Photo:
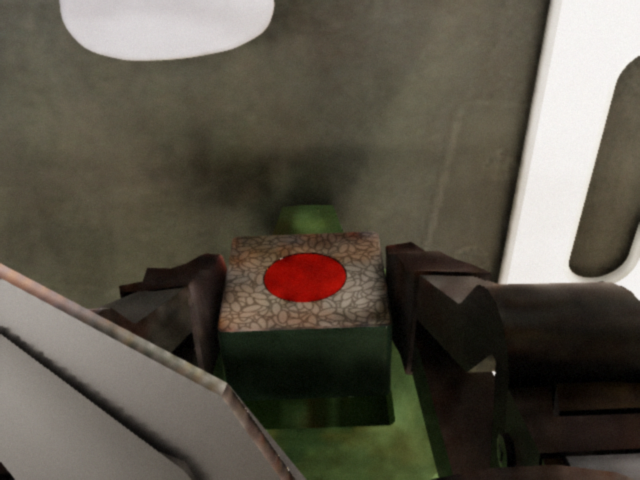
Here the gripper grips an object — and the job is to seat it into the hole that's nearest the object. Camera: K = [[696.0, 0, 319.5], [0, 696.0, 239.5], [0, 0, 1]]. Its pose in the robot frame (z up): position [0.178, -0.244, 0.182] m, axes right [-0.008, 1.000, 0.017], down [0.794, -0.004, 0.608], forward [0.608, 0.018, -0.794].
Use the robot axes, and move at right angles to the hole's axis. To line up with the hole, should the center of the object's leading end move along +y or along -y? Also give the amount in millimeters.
0.0 mm
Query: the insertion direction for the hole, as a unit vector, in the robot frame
[1.00, 0.04, 0.00]
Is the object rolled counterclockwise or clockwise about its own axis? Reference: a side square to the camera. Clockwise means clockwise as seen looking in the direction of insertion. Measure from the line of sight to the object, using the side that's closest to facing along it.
clockwise
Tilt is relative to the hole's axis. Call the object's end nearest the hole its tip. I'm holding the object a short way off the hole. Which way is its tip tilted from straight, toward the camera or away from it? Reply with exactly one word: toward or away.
toward
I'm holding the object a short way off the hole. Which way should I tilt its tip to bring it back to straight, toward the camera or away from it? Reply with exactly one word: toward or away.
away
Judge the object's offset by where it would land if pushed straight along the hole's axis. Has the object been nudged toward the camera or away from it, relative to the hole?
Away from it
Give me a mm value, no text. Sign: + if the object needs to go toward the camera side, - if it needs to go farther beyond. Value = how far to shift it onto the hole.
4.3
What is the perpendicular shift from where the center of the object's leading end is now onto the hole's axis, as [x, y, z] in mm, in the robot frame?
[0.0, 0.0, 4.3]
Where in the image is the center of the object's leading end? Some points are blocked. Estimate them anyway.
(309, 344)
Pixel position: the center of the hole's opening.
(309, 363)
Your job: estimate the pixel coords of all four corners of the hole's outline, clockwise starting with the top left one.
(237, 312), (380, 307), (395, 424), (224, 431)
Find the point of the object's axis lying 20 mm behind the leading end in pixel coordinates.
(305, 278)
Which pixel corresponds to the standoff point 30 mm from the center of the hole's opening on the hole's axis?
(304, 267)
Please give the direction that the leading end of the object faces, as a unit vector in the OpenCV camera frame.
[0.04, 0.84, 0.54]
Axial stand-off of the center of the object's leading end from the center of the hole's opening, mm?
2.0 mm
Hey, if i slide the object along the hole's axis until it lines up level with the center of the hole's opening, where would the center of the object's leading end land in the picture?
(309, 350)
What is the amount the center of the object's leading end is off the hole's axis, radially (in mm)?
4.3 mm
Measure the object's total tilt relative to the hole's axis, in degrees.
4°
